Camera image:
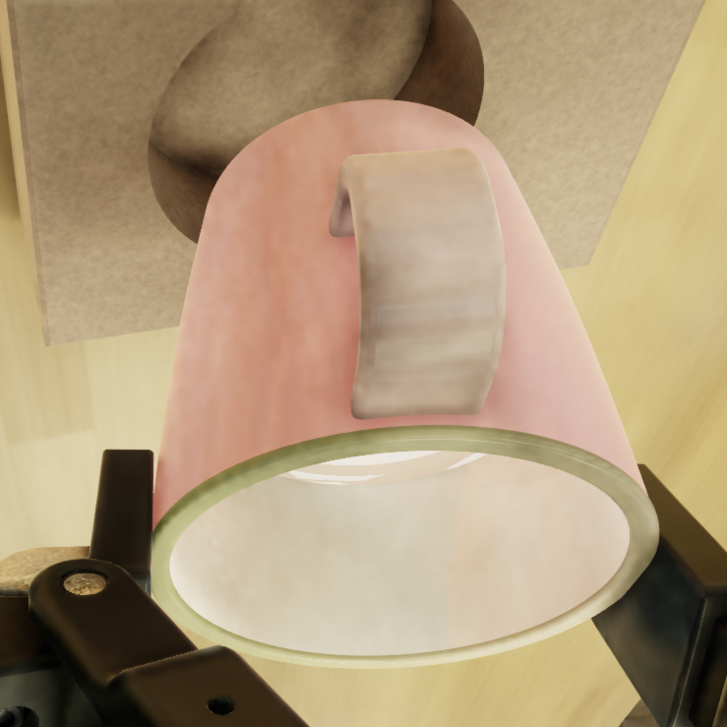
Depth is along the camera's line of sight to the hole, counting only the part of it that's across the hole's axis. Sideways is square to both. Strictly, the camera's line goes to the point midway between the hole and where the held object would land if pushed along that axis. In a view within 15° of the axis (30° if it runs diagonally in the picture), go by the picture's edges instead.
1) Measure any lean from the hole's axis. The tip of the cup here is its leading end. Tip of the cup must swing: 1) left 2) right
1

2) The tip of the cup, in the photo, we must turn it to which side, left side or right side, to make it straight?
left

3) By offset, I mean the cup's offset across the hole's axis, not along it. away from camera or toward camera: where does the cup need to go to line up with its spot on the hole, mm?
toward camera, 0.6 mm

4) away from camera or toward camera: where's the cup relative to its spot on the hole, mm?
away from camera, 0.6 mm
